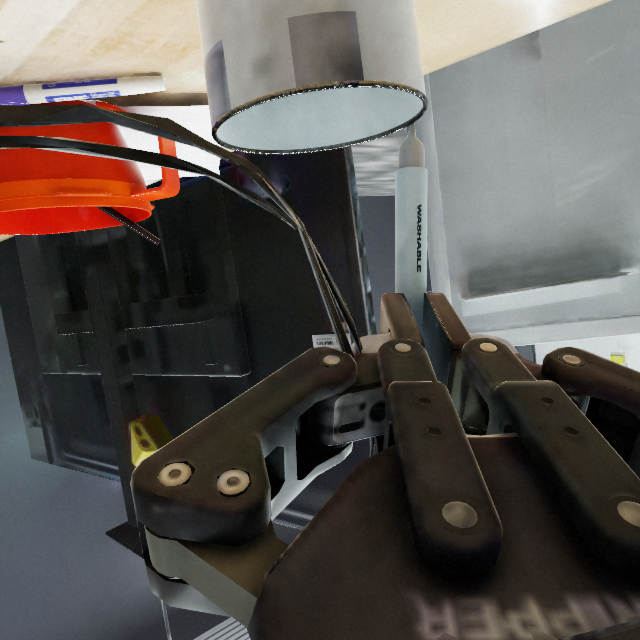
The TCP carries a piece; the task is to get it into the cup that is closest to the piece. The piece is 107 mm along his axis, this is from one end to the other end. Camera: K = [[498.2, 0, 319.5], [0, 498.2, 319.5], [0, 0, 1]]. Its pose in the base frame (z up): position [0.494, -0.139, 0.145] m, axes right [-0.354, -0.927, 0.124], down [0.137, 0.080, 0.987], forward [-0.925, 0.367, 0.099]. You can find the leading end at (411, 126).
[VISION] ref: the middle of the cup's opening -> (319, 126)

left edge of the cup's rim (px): (221, 142)
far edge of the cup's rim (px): (329, 149)
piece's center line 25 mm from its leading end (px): (410, 201)
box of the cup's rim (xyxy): [217, 86, 423, 153]
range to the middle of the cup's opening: 18.3 cm
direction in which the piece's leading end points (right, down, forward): [0.00, -1.00, -0.04]
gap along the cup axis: 5.2 mm
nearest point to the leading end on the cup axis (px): (321, 142)
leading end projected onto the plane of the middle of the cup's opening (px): (409, 109)
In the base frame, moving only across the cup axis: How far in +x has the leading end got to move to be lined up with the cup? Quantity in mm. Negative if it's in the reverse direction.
5.2
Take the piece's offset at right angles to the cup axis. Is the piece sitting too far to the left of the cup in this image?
No
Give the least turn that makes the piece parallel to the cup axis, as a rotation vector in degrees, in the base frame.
[5, -6, 0]
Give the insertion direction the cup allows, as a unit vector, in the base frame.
[0.00, 0.00, -1.00]
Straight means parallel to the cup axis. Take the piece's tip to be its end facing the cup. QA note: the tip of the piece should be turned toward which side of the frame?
Left
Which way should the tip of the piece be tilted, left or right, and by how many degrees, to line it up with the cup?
Left, 7 degrees
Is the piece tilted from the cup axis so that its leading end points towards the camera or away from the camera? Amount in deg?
5° away
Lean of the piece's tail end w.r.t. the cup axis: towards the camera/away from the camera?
towards
